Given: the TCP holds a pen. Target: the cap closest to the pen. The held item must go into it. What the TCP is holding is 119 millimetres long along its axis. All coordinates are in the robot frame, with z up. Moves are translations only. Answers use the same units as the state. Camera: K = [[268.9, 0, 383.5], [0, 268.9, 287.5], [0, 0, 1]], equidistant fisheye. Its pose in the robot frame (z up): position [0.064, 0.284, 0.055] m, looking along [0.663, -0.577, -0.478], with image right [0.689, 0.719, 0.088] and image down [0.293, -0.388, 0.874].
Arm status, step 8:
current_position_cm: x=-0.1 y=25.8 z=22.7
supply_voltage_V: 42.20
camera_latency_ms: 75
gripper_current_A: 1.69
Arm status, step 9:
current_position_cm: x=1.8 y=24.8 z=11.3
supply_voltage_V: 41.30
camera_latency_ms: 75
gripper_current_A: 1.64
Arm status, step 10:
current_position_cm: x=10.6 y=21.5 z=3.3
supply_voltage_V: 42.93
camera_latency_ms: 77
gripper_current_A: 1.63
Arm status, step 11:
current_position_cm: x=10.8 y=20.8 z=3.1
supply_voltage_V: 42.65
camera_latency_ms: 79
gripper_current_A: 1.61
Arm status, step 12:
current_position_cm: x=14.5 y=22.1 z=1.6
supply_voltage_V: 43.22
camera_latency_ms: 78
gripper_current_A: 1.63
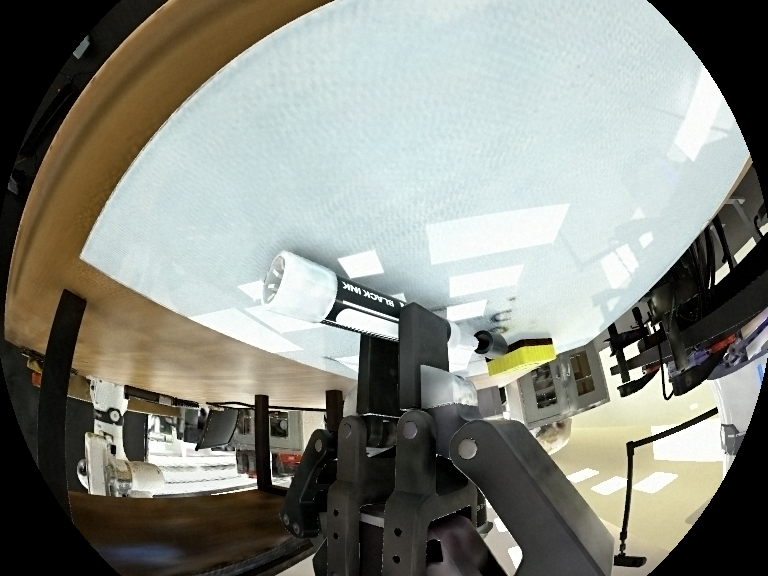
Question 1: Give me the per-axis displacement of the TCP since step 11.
x=3.7 y=1.3 z=-1.5
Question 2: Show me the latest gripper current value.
1.63 A
